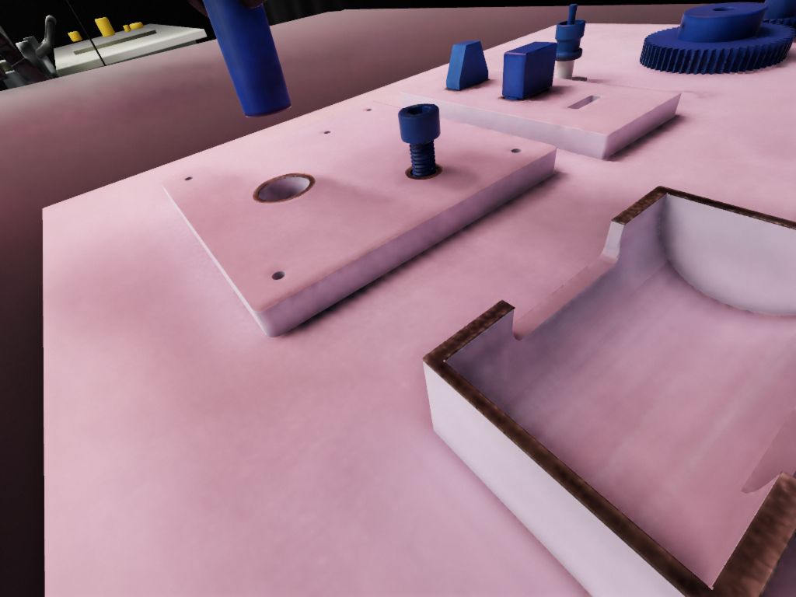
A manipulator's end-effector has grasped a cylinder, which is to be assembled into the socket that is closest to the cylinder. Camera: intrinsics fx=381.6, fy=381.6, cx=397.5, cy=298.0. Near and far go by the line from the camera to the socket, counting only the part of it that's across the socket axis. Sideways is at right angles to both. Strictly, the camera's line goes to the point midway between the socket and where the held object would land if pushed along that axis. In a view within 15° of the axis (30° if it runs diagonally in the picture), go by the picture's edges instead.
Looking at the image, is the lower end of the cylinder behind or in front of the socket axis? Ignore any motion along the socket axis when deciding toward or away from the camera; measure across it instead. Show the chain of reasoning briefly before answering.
Lower end at (269, 111), socket at (284, 187)
Gap along the axis ≈ 22.8 mm
Pushed straight in, it lands at (291, 176)
Its miss has a component of 8.2 px away from the viewer
Scale that way ≈ 1.09 px/mm
Offset = 8.2 / 1.09 = 7.5 mm
Final answer: Behind
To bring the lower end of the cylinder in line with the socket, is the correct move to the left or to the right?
Left
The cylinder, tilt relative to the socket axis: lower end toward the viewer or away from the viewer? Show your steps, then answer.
If it were straight, the cylinder would be seen about 77° from end-on
It's seen about 81° from end-on
Its tail end leans 81 - 77 = 4° away from the viewer, so its lower end points toward the viewer
Final answer: Toward
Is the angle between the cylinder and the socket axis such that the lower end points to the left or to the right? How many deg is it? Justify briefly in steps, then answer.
Lower end at (269, 111)
20 mm back along its center line: (245, 38)
If it were straight, that would be at (244, 39)
The difference has a component of 1.2 px to the right
At about 3.45 px/mm, that's 1.2 / 3.45 = 0.3 mm
Its tail end leans asin(0.3 / 20) = 1° that way, so its lower end points to the left
Final answer: Left, 1°
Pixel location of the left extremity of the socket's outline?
(257, 195)
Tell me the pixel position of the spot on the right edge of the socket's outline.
(309, 180)
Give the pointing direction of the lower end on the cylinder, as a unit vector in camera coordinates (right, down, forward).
[0.15, 0.78, 0.61]
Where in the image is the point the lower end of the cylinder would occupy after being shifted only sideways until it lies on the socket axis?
(259, 119)
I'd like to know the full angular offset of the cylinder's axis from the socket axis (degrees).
4°
